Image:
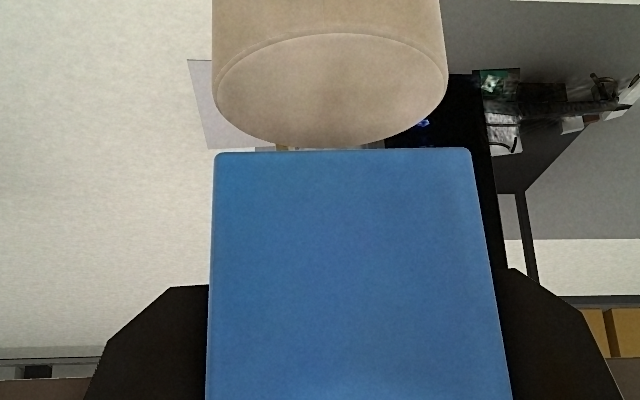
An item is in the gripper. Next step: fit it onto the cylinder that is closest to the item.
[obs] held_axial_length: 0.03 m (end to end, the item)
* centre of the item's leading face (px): x=337, y=212

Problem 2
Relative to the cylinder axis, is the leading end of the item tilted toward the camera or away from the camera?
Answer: away

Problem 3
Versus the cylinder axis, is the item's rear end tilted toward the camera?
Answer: yes
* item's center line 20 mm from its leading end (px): x=347, y=376
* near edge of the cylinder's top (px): x=326, y=31
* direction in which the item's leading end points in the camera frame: [-0.04, -0.87, 0.50]

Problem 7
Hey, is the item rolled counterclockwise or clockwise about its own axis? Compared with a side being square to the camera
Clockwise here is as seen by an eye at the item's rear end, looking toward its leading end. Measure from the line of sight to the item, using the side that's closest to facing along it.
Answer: clockwise
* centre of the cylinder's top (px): x=330, y=100
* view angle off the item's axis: 61°
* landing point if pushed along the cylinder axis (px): x=330, y=107
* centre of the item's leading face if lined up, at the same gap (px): x=337, y=207

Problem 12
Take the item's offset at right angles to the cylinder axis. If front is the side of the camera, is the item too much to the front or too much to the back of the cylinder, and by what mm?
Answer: Too much to the back, 1.8 mm.

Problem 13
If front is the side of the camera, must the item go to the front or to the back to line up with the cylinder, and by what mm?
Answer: To the front, 1.8 mm.
